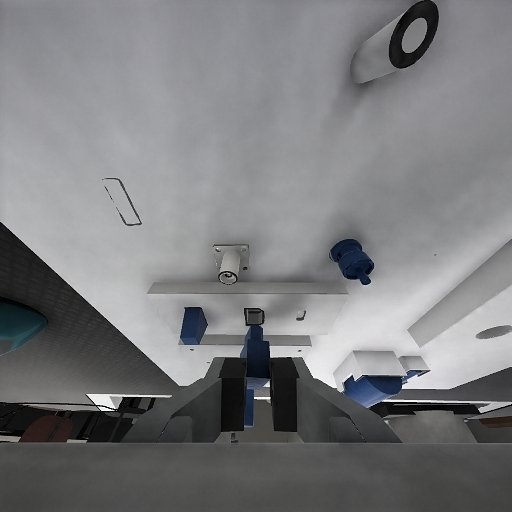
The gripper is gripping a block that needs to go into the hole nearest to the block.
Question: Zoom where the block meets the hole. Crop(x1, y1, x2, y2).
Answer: crop(200, 290, 330, 420)
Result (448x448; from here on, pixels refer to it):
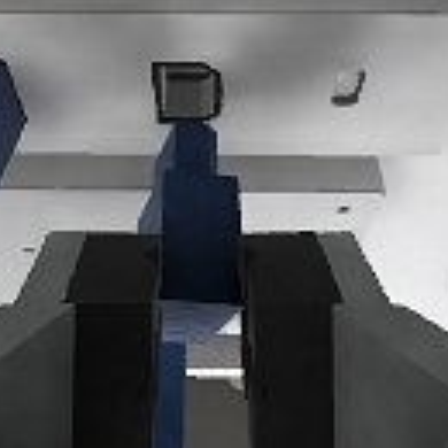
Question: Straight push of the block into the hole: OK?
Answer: Not yet. Twist the block 15 degrees counterclockwise, as seen from its tail end. Then guide it straight in.
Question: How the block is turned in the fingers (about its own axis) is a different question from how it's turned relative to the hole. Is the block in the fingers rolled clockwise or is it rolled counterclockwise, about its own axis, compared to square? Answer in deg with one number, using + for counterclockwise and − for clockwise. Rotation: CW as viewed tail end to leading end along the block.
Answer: -14
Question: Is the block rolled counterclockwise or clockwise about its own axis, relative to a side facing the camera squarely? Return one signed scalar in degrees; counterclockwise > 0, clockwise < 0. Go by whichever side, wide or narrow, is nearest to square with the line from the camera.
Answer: -14
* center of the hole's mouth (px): [188, 95]
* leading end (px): [185, 145]
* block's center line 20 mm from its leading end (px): [184, 283]
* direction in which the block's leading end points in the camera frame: [0.00, -0.64, 0.77]
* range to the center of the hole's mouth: 11.3 cm
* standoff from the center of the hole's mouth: 10 mm
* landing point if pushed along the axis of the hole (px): [186, 94]
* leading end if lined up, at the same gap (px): [187, 146]
